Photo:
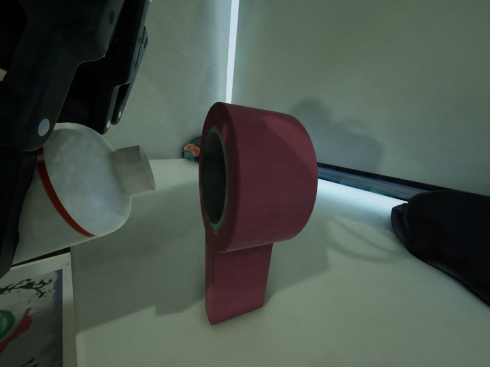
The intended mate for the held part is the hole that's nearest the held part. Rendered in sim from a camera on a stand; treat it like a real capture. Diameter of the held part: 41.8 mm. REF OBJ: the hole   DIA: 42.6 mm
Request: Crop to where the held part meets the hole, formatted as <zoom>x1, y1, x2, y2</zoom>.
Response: <zoom>0, 60, 290, 350</zoom>
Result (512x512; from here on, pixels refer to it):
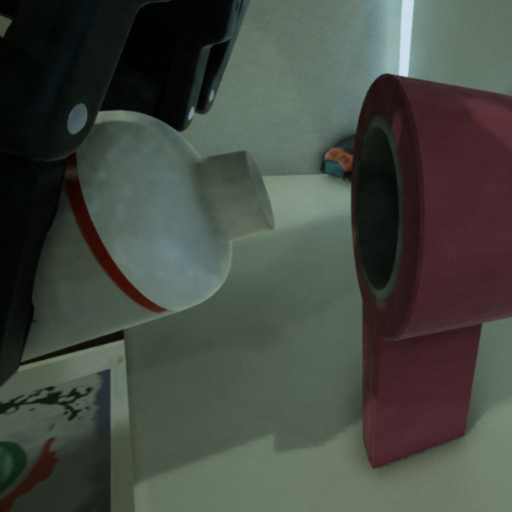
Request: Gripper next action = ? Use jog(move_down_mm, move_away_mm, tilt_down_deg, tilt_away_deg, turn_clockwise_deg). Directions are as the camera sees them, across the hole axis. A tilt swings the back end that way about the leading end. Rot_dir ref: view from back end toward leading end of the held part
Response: jog(4.6, -0.5, -15, -4, 0)
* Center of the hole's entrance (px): (373, 209)
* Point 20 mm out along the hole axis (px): (291, 210)
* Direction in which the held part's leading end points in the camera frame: [0.90, -0.28, 0.33]
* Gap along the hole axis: 26.1 mm
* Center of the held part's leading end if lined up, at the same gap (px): (262, 210)
